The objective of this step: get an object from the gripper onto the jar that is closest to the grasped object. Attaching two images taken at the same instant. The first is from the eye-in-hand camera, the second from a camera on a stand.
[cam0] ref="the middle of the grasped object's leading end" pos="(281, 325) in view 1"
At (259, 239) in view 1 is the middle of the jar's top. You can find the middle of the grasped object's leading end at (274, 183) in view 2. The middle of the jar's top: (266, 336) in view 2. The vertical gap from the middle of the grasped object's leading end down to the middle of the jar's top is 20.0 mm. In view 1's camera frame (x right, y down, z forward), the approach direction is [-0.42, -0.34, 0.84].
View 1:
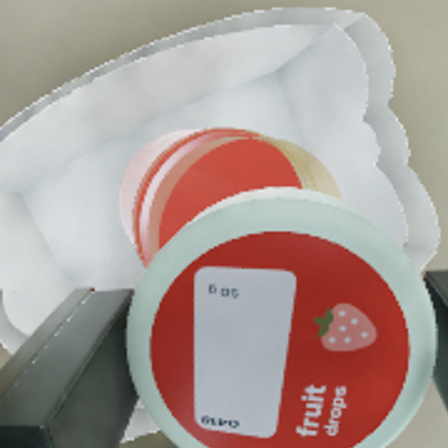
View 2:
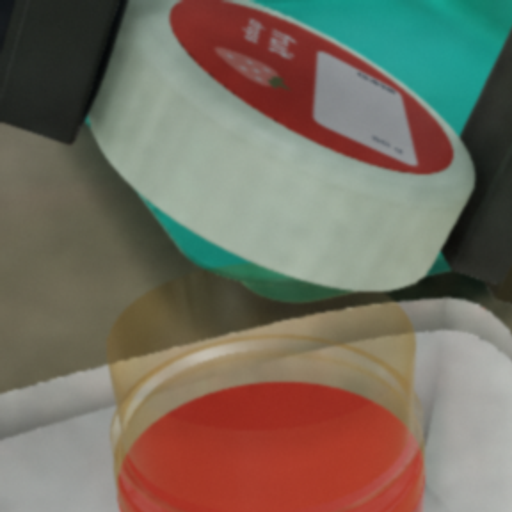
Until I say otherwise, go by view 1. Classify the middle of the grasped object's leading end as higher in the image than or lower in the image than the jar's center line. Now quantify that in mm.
13.3 mm lower
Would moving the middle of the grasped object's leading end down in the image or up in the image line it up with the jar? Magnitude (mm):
13.3 mm up
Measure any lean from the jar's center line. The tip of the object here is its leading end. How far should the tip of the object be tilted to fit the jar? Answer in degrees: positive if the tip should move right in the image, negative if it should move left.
-25°
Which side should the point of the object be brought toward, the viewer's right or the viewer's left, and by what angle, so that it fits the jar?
The viewer's left, 25°
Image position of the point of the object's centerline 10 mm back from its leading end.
(281, 345)
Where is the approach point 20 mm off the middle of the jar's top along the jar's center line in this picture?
(297, 259)
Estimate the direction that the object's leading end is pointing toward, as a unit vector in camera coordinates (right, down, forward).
[-0.01, -0.34, 0.94]
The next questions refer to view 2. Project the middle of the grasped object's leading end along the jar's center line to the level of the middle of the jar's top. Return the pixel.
(282, 291)
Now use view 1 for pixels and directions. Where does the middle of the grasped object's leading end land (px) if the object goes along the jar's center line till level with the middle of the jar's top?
(247, 294)
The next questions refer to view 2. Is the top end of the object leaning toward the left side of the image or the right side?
Right side
